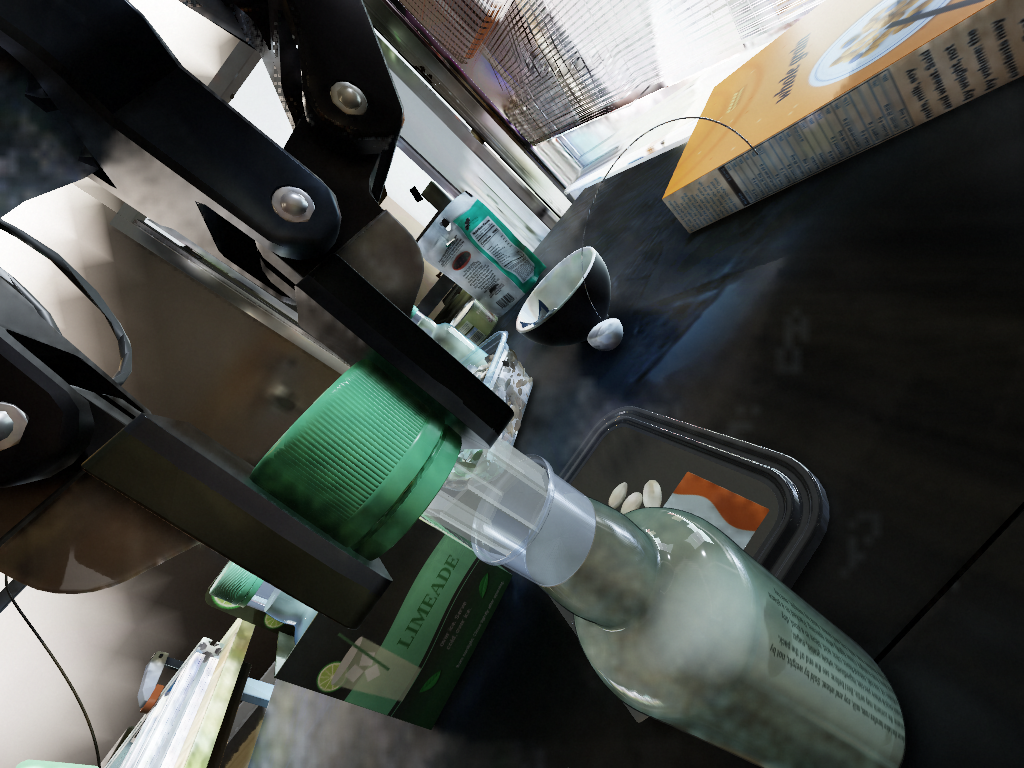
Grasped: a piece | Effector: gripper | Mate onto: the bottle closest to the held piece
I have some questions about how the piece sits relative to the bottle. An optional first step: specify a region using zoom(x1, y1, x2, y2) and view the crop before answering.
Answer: zoom(190, 380, 550, 740)
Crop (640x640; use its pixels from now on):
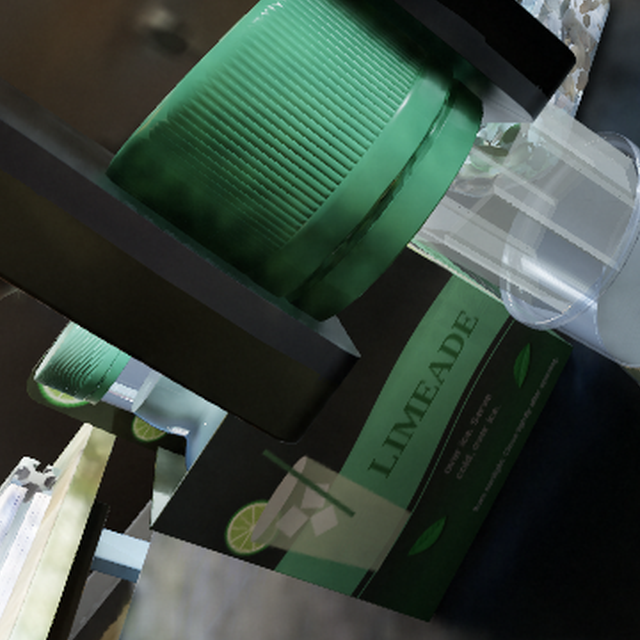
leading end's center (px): [396, 200]
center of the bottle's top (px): [470, 159]
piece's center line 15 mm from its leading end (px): [267, 103]
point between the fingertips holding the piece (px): [423, 222]
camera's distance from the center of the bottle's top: 8.2 cm
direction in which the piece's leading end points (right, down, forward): [0.71, 0.65, 0.25]
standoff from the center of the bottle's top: 7.3 mm
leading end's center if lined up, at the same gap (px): [417, 126]
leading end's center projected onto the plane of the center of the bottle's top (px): [456, 236]
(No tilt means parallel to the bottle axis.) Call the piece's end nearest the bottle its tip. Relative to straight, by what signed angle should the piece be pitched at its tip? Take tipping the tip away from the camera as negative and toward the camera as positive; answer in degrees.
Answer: -5°
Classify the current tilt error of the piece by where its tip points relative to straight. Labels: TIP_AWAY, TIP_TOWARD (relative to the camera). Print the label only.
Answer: TIP_TOWARD
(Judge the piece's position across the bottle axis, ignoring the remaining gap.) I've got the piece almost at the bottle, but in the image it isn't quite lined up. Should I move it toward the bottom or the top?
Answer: top
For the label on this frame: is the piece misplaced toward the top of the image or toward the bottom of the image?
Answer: Bottom
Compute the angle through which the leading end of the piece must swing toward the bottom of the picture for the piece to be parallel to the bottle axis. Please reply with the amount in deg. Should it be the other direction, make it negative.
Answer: -6
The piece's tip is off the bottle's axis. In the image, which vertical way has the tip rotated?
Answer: Down
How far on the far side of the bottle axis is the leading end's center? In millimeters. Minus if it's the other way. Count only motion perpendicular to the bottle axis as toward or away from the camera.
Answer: -7.6
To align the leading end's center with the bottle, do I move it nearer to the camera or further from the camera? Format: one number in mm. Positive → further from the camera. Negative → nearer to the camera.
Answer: 7.6
